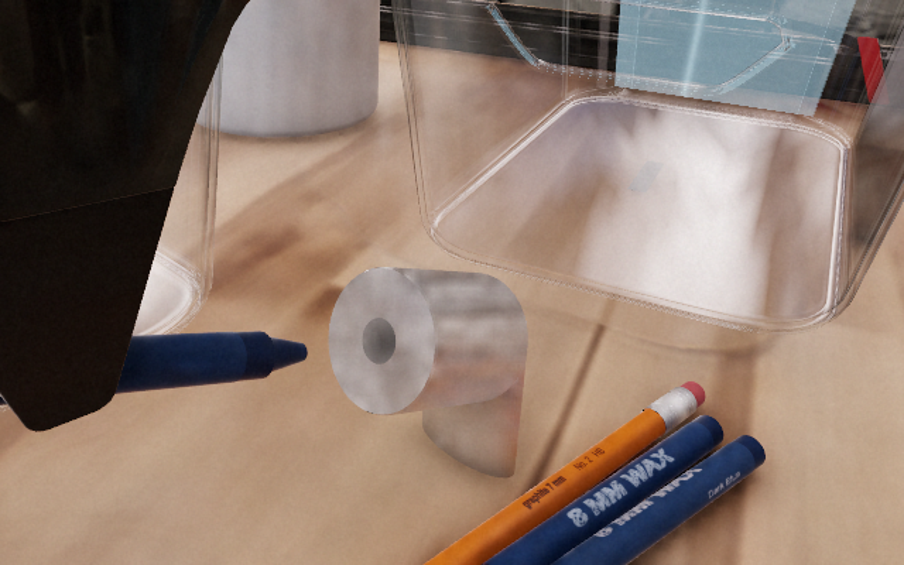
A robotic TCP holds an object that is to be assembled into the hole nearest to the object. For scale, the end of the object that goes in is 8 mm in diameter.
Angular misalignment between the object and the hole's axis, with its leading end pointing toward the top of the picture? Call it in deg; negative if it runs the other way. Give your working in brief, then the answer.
Leading end at (303, 352)
30 mm back along its center line: (145, 362)
If it were straight, that would be at (146, 360)
The difference has a component of 2.7 px toward the bottom of the picture
At about 6.82 px/mm, that's 2.7 / 6.82 = 0.4 mm
Its rear end leans asin(0.4 / 30) = 1° that way, so its leading end points toward the top of the picture
So: 1

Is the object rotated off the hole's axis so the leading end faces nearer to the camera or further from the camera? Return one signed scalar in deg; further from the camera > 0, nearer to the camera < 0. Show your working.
If it were straight, the object would be seen about 49° from end-on
It's seen about 50° from end-on
Its rear end leans 50 - 49 = 1° further from the camera, so its leading end points nearer to the camera
So: -1

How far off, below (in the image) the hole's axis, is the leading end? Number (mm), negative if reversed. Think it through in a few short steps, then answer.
Leading end at (303, 352), hole at (378, 341)
Gap along the axis ≈ 18.4 mm
Pushed straight in, it lands at (375, 348)
Its miss has a component of 7.1 px toward the bottom of the picture
Scale that way ≈ 5.18 px/mm
Offset = 7.1 / 5.18 = 1.4 mm
So: 1.4

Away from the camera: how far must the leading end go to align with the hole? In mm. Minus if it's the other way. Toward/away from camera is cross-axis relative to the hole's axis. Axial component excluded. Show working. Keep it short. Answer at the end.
Leading end at (303, 352), hole at (378, 341)
Gap along the axis ≈ 18.4 mm
Pushed straight in, it lands at (375, 348)
Its miss has a component of 3.4 px further from the camera
Scale that way ≈ 3.75 px/mm
Offset = 3.4 / 3.75 = 0.9 mm
So: -0.9

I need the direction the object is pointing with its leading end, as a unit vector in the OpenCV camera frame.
[0.63, 0.01, 0.78]

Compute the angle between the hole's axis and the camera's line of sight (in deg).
44

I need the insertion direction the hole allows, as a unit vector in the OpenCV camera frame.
[0.62, 0.03, 0.78]
